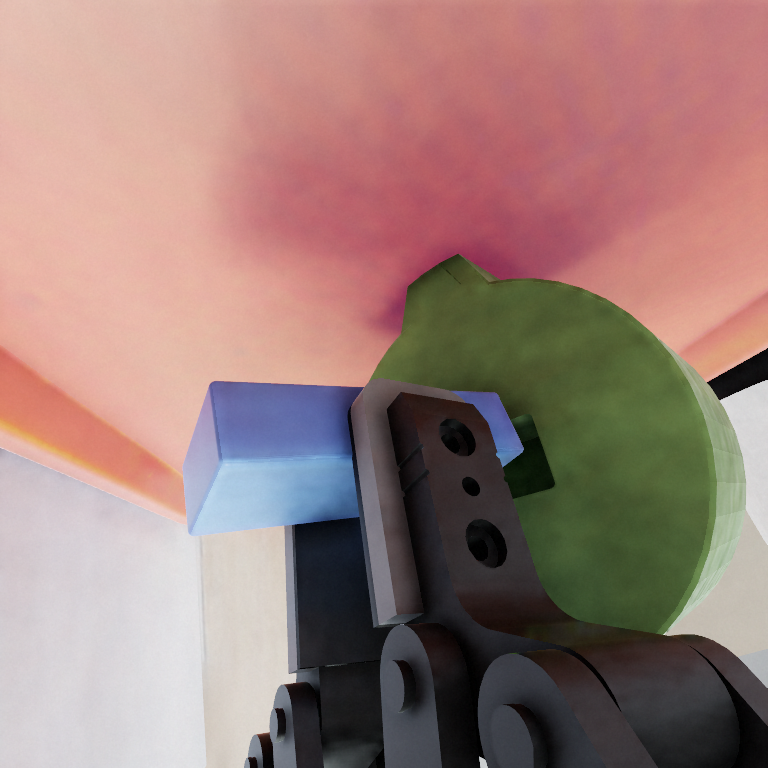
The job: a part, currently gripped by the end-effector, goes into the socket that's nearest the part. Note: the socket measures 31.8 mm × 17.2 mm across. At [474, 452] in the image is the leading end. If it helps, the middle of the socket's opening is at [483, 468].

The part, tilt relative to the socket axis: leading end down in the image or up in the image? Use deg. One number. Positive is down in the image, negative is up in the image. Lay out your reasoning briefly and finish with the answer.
Leading end at [474, 452]
50 mm back along its center line: [261, 462]
If it were straight, that would be at [305, 436]
The difference has a component of 29.4 px down in the image
At about 6.01 px/mm, that's 29.4 / 6.01 = 4.9 mm
Its rear end leans asin(4.9 / 50) = 6° that way, so its leading end points up in the image
Answer: -6

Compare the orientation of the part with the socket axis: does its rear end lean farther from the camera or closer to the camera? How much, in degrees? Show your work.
If it were straight, the part would be seen about 32° from end-on
It's seen about 49° from end-on
Its rear end leans 49 - 32 = 17° farther from the camera, so its leading end points closer to the camera
Answer: 17° farther

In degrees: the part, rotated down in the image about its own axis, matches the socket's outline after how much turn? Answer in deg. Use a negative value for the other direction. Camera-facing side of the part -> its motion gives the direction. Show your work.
Across its leading end, its midline runs from [462, 424] to [486, 482]
Matched to the socket, that would run from [466, 421] to [482, 484]
So it's rolled about 11° up in the image
Answer: 11

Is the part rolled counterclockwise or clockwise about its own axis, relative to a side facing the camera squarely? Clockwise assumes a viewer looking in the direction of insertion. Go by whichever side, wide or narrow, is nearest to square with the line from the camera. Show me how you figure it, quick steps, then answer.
Across its leading end, its midline runs from [462, 424] to [486, 482]
Square to the camera, that would run from [471, 419] to [476, 485]
So it's rolled about 26° counterclockwise
Answer: counterclockwise

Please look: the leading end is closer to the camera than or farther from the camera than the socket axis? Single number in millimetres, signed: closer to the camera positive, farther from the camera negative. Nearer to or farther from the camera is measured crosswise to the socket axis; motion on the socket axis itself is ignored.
0.2

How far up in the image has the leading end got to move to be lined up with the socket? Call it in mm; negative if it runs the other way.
-3.5
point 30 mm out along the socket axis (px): [402, 463]
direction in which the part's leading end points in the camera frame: [0.86, 0.04, 0.52]
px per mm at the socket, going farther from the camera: 3.7
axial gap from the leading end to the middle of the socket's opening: 4.6 mm
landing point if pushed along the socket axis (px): [484, 453]
